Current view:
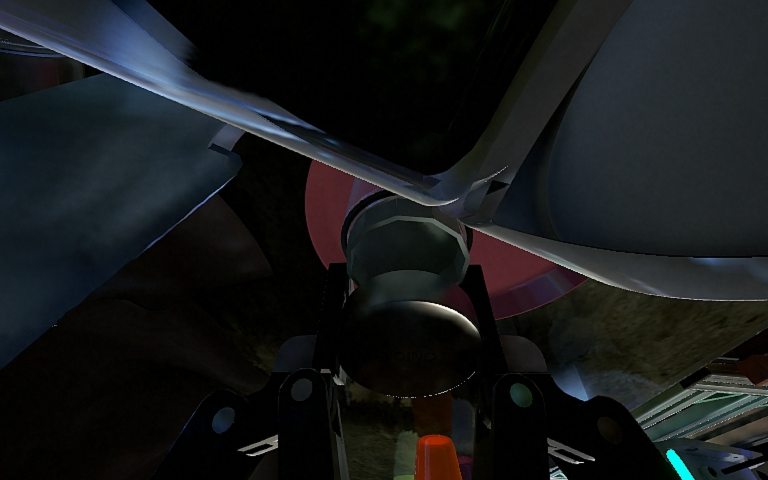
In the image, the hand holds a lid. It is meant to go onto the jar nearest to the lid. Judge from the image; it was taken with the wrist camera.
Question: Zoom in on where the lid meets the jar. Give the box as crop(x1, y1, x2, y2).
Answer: crop(290, 160, 540, 410)
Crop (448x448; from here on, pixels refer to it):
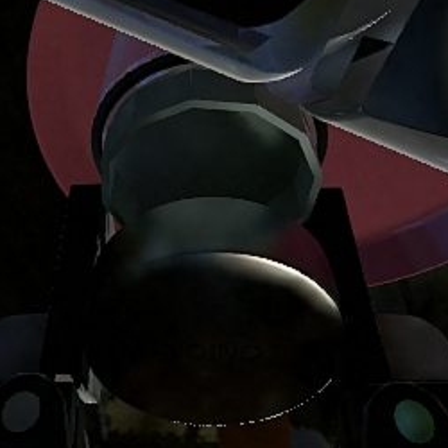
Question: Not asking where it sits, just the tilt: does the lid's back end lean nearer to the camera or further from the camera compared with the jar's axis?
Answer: Nearer
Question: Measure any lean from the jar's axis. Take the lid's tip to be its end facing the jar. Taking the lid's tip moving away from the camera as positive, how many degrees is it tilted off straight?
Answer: 9°
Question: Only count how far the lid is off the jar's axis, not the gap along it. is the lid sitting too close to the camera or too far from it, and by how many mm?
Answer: too far from the camera, 19.4 mm
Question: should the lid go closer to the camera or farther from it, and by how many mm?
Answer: closer to the camera, 19.4 mm
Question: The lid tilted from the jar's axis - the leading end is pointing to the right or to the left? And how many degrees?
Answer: 1° left
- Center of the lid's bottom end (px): x=210, y=291
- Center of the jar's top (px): x=209, y=190
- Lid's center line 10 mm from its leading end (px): x=212, y=337
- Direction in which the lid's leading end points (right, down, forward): [0.03, -0.51, 0.86]
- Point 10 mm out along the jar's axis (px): x=211, y=236
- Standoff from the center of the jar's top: 6.6 mm
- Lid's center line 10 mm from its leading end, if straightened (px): x=211, y=342
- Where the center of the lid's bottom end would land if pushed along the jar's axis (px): x=209, y=262
